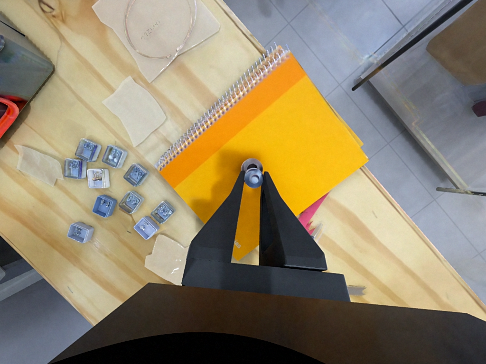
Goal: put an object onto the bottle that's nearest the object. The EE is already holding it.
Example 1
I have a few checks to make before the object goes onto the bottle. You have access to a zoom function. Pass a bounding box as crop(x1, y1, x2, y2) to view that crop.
crop(200, 140, 300, 240)
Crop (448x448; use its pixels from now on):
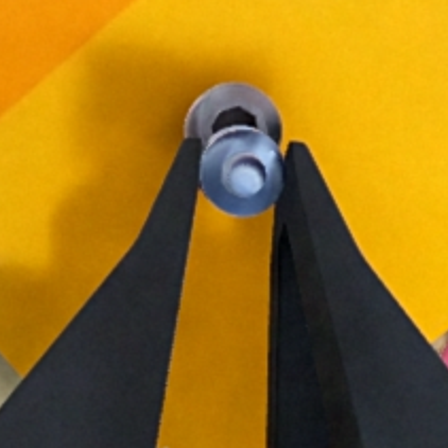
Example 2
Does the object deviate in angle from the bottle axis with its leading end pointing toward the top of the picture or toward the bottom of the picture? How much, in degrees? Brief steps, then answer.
Leading end at (240, 170)
20 mm back along its center line: (247, 176)
If it were straight, that would be at (243, 178)
The difference has a component of 2.1 px toward the top of the picture
At about 6.0 px/mm, that's 2.1 / 6.0 = 0.4 mm
Its rear end leans asin(0.4 / 20) = 1° that way, so its leading end points toward the bottom of the picture
Final answer: 1 degree down
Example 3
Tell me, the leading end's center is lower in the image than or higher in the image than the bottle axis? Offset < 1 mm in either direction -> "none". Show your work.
Leading end at (240, 170), bottle at (235, 130)
Gap along the axis ≈ 1.8 mm
Pushed straight on, it lands at (239, 169)
Its miss has a component of 38.9 px toward the bottom of the picture
Scale that way ≈ 5.09 px/mm
Offset = 38.9 / 5.09 = 7.6 mm
Final answer: lower
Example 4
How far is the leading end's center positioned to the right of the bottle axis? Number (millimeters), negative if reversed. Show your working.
Leading end at (240, 170), bottle at (235, 130)
Gap along the axis ≈ 1.8 mm
Pushed straight on, it lands at (239, 169)
Its miss has a component of 4.5 px to the right
Scale that way ≈ 5.1 px/mm
Offset = 4.5 / 5.1 = 0.9 mm
Final answer: 0.9
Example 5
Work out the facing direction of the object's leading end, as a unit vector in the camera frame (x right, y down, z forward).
[0.01, -0.08, 1.00]
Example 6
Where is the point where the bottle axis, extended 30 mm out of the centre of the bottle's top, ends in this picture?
(239, 133)
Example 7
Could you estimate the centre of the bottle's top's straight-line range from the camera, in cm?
13.9 cm
